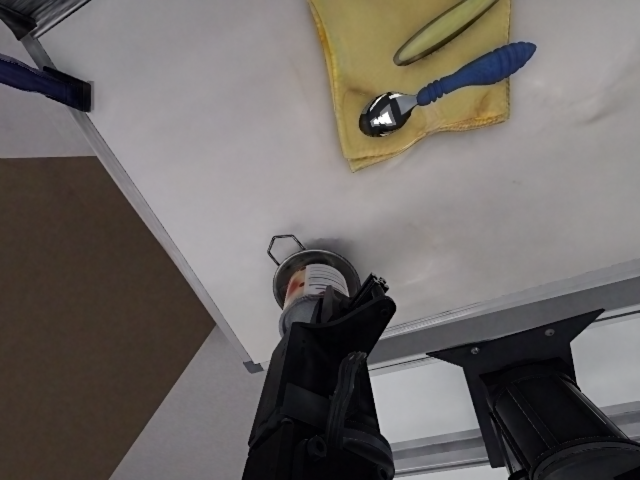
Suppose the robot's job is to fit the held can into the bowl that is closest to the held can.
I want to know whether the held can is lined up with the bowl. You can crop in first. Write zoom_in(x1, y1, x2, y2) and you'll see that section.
zoom_in(260, 220, 400, 360)
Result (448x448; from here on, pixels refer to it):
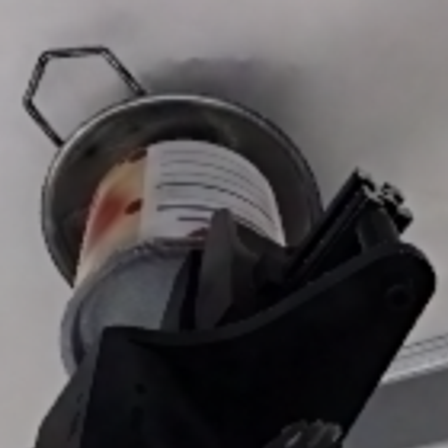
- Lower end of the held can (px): (184, 222)
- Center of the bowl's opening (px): (180, 224)
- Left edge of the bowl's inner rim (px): (50, 208)
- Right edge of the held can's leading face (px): (277, 230)
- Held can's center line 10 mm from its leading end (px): (184, 240)
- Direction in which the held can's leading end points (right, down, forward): [-0.01, -0.38, 0.93]
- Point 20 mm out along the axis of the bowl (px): (176, 259)
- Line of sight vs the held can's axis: 35°
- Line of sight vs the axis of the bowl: 33°
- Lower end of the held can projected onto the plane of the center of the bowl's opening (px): (185, 212)

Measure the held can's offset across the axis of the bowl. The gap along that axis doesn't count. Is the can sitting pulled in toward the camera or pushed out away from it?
Pulled in toward the camera, 5.2 mm.

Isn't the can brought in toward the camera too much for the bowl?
Yes
